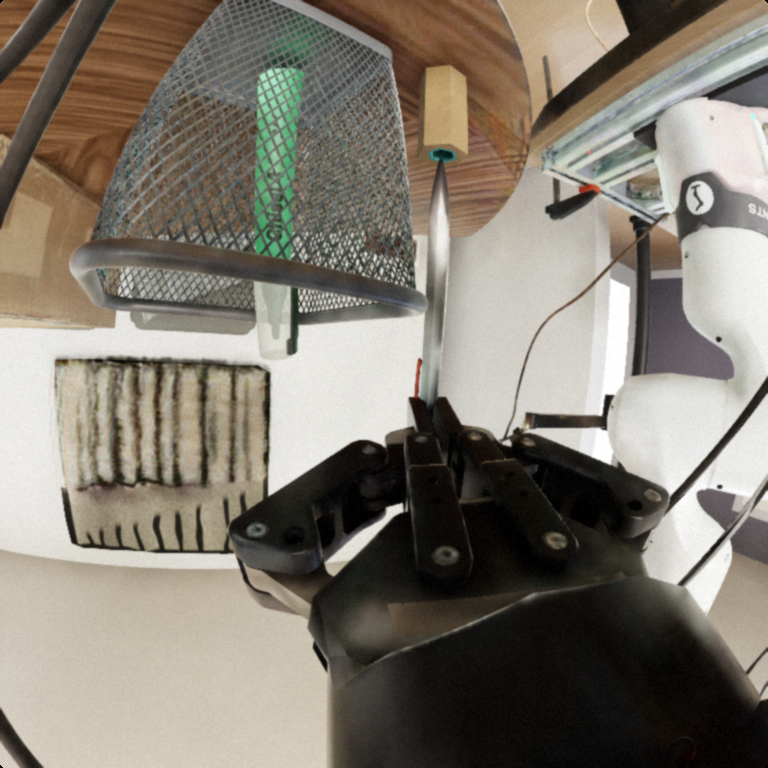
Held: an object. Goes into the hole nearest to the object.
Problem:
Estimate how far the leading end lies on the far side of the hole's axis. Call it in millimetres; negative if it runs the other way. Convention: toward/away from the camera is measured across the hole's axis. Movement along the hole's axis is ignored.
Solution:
0

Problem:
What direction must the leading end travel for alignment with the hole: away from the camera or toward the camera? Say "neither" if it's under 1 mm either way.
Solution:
neither

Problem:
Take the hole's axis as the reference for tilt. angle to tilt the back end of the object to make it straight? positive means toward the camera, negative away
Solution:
+19°
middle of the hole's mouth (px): [442, 155]
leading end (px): [441, 159]
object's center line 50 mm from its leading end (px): [436, 281]
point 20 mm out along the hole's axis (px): [441, 199]
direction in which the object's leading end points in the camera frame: [0.02, -0.92, -0.40]
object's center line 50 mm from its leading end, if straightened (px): [436, 279]
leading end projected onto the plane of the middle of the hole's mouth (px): [441, 155]
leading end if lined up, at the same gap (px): [442, 159]
